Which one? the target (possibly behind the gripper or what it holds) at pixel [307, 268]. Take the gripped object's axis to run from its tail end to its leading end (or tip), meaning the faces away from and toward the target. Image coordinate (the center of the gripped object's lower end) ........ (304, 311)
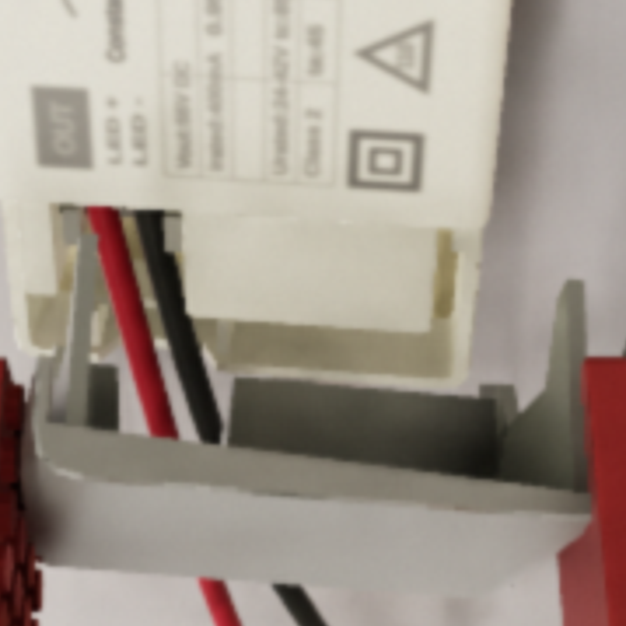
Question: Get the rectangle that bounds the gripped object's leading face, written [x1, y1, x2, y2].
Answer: [53, 232, 585, 378]

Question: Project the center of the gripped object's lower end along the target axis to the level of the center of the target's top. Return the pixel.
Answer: (313, 235)

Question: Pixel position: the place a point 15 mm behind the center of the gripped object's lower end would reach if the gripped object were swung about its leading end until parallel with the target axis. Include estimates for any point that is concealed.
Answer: (286, 459)

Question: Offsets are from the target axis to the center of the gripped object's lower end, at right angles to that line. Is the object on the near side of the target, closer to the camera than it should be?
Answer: Yes

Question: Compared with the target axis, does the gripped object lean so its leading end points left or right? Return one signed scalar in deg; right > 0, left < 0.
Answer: -6

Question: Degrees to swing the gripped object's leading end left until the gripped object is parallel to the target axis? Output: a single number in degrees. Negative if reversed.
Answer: -6

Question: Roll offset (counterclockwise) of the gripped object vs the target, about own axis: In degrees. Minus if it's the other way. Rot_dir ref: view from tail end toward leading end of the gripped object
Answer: -12

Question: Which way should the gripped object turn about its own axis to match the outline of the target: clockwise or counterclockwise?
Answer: counterclockwise

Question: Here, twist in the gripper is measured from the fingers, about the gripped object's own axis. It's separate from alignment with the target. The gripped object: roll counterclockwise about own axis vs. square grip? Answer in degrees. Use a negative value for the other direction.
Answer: -12

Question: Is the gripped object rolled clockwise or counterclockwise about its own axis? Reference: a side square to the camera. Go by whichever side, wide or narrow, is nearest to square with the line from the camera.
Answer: clockwise

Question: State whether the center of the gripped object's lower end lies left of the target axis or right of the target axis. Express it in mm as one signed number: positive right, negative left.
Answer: 0.1

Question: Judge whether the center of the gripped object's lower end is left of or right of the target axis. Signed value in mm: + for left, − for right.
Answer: -0.1

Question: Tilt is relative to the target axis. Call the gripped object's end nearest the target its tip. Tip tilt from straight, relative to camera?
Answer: 27° toward the camera.
